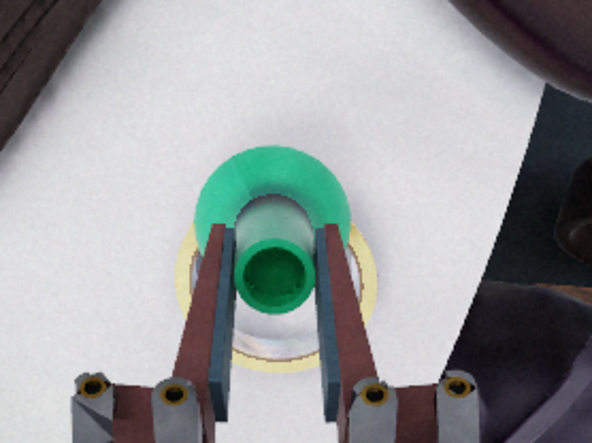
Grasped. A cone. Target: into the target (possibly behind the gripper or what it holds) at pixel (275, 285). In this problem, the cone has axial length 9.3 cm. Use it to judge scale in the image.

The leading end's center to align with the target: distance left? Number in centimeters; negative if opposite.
-0.05
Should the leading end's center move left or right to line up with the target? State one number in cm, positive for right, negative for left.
0.05
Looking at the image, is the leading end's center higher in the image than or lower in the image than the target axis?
Higher
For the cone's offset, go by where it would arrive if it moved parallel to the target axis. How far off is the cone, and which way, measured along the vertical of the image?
32.2 mm toward the top
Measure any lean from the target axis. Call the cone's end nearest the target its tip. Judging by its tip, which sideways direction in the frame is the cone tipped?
Left
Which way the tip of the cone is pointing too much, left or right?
It points too much to the left.
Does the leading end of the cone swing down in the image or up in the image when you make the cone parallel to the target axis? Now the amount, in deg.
0°
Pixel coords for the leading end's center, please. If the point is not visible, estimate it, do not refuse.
(272, 222)
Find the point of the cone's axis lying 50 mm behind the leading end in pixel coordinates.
(274, 248)
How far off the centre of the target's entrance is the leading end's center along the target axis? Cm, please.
Hard to tell from this far: about 0.00 to 1.50 cm. A closer look would help.
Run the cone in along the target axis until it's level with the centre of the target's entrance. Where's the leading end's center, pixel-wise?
(273, 218)
